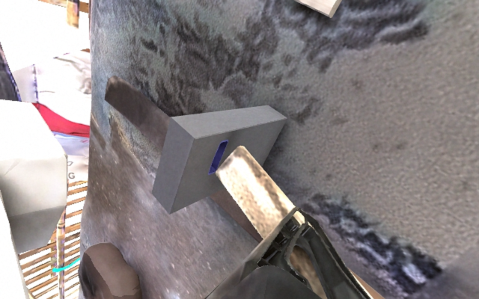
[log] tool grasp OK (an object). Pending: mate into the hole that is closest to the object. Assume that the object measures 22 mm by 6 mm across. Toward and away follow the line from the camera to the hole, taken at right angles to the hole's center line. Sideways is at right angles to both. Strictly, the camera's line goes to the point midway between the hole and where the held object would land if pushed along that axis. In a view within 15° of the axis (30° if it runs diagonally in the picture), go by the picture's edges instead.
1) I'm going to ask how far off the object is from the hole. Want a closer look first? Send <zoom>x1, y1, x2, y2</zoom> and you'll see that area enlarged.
<zoom>170, 90, 370, 290</zoom>
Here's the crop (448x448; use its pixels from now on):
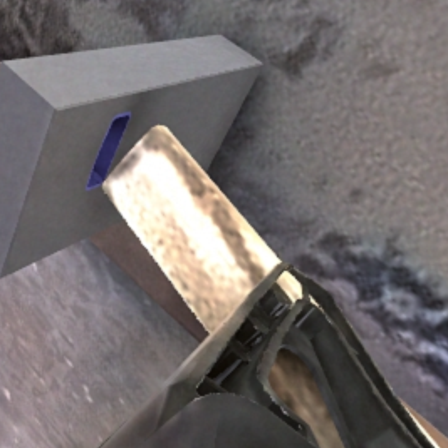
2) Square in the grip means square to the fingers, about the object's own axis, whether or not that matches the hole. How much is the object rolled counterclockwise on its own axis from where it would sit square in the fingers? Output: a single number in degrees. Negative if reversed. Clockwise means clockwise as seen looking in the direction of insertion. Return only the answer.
-7
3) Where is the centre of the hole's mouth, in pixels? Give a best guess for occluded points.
(107, 152)
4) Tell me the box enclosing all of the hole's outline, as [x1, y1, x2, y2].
[88, 115, 128, 187]
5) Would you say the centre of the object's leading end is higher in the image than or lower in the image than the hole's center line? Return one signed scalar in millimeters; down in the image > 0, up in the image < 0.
-3
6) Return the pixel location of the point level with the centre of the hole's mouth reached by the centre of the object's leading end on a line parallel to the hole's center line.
(110, 137)
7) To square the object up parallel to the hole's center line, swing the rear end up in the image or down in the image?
Up
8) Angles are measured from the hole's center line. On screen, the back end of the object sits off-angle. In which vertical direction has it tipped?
Down
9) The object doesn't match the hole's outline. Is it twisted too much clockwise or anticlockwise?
clockwise
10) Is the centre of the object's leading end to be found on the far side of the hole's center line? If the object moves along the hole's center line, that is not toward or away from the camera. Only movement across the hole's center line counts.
No
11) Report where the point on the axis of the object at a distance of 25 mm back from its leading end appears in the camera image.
(194, 235)
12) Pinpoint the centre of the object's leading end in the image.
(132, 156)
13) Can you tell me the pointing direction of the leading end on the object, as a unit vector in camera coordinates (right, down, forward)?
[-0.58, -0.70, 0.42]
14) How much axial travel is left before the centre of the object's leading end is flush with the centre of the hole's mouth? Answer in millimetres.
8 mm
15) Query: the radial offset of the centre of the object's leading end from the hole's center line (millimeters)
5
